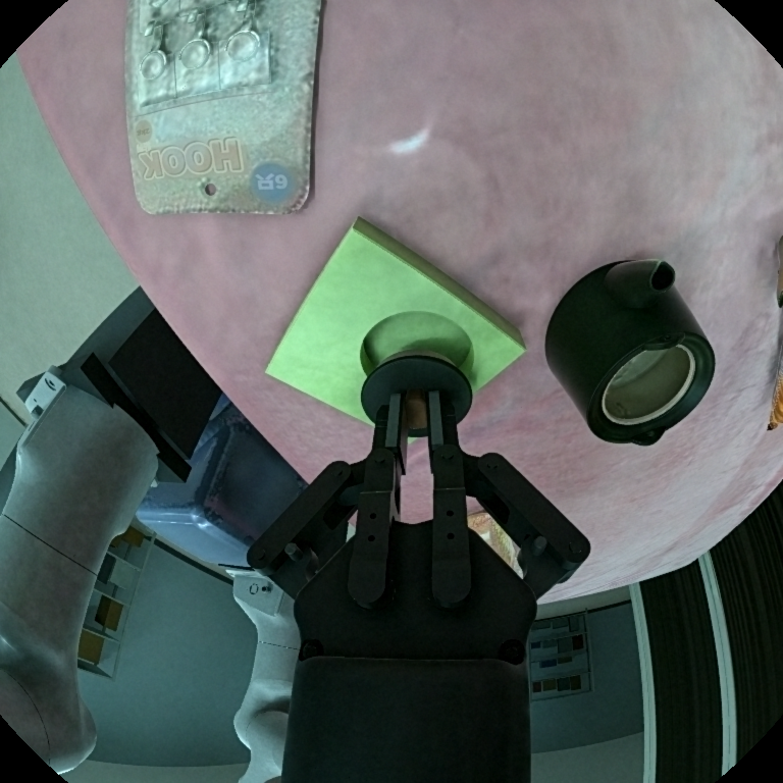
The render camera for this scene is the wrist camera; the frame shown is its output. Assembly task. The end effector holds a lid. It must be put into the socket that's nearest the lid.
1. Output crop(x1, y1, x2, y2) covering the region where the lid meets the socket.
crop(300, 240, 550, 490)
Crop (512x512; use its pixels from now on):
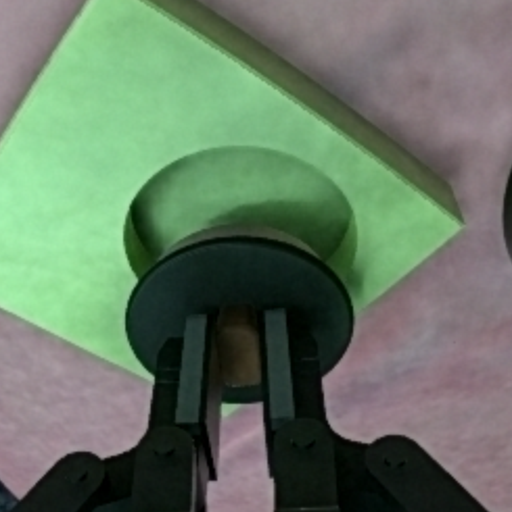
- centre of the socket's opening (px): (240, 245)
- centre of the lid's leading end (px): (239, 297)
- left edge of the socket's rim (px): (123, 244)
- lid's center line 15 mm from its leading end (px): (239, 335)
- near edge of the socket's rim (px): (241, 145)
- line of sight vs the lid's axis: 42°
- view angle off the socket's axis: 40°
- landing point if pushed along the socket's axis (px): (239, 290)
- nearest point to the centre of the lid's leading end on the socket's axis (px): (240, 252)
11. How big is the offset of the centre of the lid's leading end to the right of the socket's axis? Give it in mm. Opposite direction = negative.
-0.1
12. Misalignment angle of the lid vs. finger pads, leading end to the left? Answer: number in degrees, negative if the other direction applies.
0
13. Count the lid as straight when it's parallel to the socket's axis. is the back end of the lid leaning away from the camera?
no
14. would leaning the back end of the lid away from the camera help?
yes
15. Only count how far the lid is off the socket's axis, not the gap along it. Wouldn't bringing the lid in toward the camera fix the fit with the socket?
Yes
